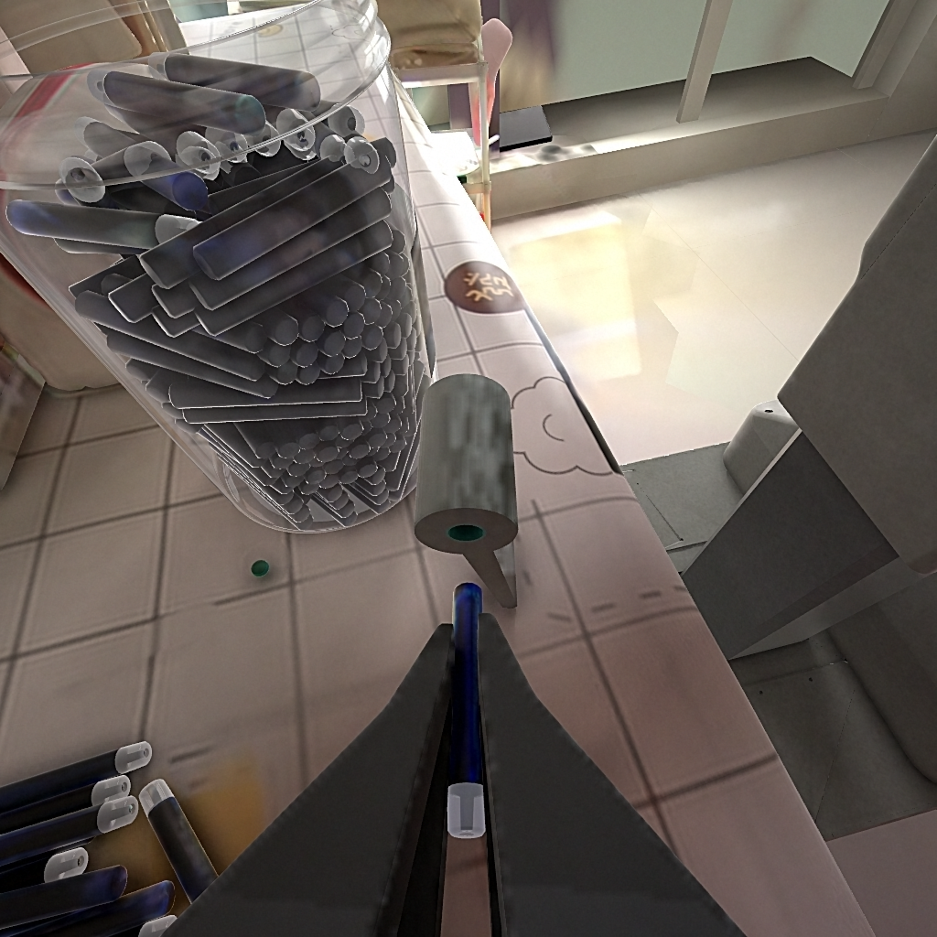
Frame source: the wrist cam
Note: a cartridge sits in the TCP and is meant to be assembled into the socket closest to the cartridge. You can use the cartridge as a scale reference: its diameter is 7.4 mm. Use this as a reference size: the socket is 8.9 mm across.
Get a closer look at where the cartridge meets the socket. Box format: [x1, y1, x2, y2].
[360, 450, 650, 740]
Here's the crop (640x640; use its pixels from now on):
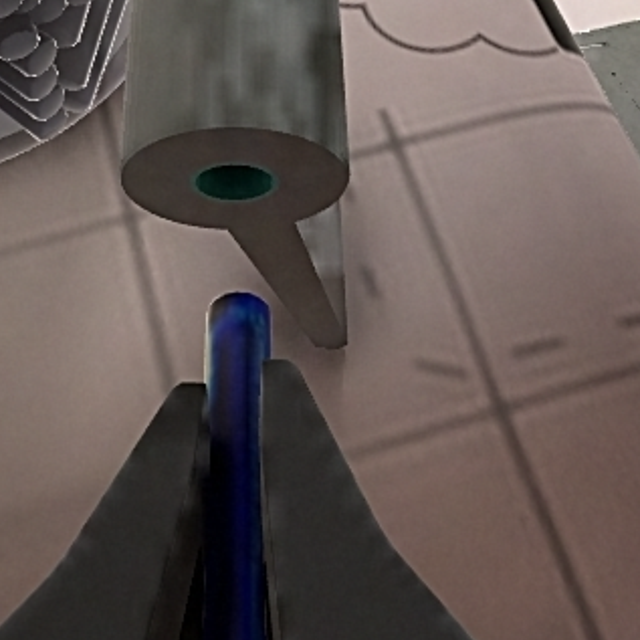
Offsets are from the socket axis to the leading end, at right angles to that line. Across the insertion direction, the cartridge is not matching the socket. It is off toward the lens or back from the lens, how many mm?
Back from the lens, 9 mm.
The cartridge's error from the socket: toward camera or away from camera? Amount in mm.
Away from camera, 9 mm.
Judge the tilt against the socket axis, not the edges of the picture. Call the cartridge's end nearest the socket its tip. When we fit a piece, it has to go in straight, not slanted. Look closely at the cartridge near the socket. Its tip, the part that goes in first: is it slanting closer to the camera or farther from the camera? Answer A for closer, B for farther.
B
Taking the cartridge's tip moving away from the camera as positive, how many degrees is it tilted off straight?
14°
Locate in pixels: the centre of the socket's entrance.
(234, 182)
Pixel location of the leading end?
(238, 307)
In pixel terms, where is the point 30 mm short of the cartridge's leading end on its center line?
(237, 576)
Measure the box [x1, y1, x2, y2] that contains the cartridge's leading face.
[206, 288, 271, 326]
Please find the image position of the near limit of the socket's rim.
(234, 164)
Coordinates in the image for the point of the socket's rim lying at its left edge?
(194, 182)
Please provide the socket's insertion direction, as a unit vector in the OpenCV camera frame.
[0.00, -0.83, 0.56]
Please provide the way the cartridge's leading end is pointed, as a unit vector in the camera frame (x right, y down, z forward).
[0.00, -0.66, 0.75]
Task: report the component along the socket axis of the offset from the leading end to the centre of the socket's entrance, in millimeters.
12 mm
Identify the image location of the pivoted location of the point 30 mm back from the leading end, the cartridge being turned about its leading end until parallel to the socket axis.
(238, 598)
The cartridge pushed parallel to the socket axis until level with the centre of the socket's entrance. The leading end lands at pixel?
(238, 214)
